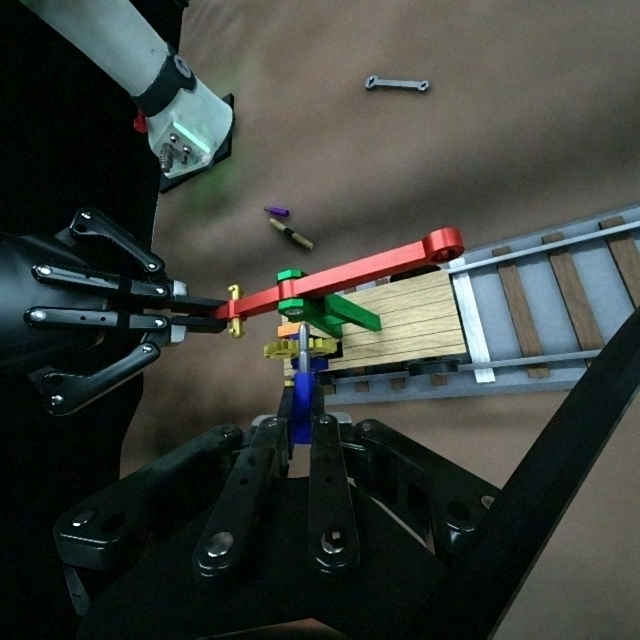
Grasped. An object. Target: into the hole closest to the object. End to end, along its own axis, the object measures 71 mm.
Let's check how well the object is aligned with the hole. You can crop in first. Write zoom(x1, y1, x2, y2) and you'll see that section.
zoom(250, 280, 350, 380)
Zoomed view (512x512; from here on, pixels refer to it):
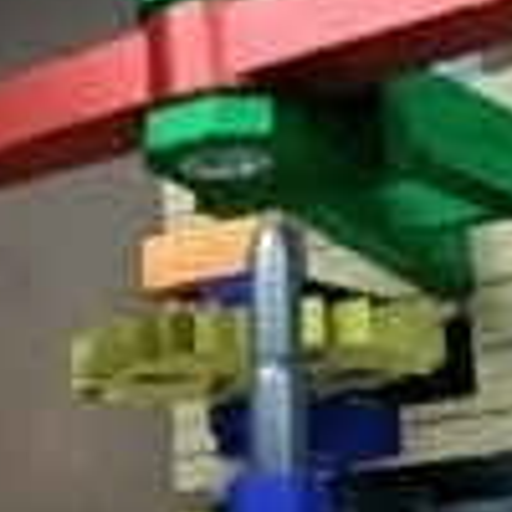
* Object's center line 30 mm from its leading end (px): [277, 465]
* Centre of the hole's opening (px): [226, 163]
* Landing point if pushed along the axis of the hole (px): [267, 154]
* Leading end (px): [273, 227]
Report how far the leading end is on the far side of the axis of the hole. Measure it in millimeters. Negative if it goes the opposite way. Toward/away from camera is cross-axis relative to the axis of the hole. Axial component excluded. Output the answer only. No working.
-2.7
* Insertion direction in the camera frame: [-0.09, -0.96, 0.27]
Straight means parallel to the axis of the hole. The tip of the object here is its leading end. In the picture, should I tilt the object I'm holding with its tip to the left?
Yes
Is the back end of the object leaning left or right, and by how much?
Left, 3°
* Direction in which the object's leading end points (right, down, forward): [-0.03, -0.97, 0.25]
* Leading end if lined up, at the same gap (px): [231, 236]
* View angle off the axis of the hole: 72 deg
